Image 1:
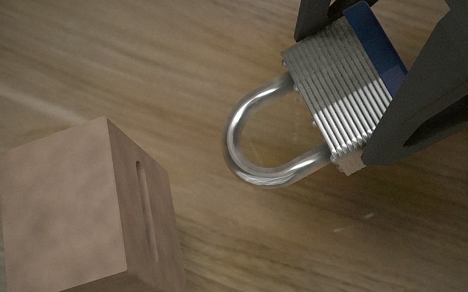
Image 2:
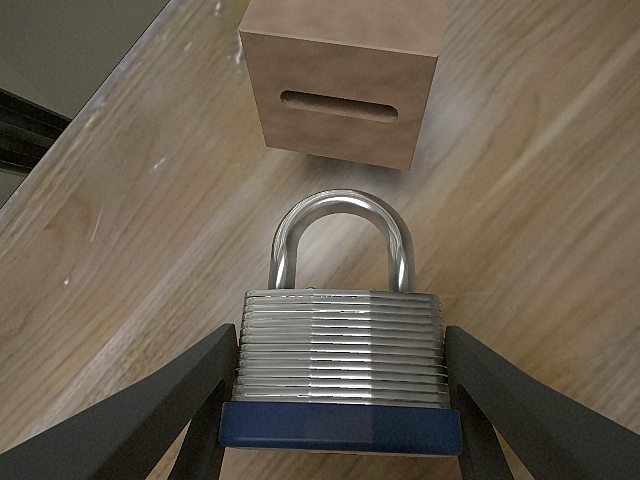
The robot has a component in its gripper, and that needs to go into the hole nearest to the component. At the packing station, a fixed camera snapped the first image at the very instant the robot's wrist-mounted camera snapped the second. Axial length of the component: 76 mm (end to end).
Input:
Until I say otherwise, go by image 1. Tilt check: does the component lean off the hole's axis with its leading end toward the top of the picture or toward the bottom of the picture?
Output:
down

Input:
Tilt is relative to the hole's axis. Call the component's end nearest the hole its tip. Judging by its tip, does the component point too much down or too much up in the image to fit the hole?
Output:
down

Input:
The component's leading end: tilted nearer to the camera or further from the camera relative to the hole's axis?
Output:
nearer

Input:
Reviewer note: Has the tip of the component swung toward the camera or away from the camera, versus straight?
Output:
The tip has swung 4° toward the camera.

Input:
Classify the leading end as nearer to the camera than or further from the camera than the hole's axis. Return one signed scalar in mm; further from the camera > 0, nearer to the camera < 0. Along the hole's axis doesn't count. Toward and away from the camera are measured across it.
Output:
4
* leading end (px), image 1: [225, 162]
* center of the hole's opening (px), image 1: [146, 210]
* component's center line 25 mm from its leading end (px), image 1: [282, 130]
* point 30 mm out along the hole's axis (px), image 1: [218, 187]
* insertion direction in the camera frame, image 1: [-0.92, 0.31, 0.23]
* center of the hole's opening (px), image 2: [338, 106]
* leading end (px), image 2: [343, 190]
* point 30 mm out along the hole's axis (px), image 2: [318, 175]
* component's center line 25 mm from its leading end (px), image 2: [341, 261]
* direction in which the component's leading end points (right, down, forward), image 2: [0.04, -0.89, 0.46]
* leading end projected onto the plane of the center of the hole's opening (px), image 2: [363, 109]
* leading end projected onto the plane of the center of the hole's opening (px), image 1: [143, 189]
